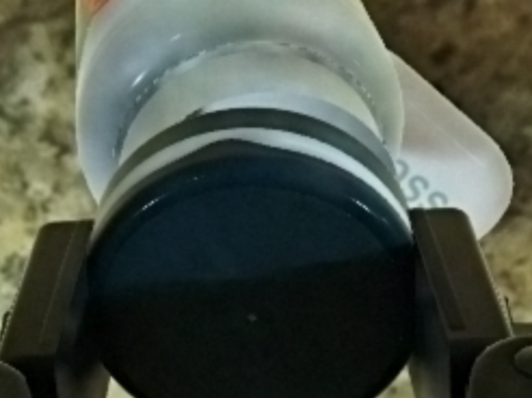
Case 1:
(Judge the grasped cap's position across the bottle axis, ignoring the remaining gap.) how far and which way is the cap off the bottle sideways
2.1 mm left
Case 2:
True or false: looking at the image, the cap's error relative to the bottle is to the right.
False
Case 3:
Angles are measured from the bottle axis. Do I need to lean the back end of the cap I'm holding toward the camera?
No.
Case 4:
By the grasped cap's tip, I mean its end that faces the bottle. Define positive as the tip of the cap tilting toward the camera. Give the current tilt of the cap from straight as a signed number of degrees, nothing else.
-2
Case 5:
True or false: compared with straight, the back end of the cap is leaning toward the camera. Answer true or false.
true
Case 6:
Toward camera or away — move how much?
3.2 mm away from the camera.
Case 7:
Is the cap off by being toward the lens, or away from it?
Toward the lens, 3.2 mm.
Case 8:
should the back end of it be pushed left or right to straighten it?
right
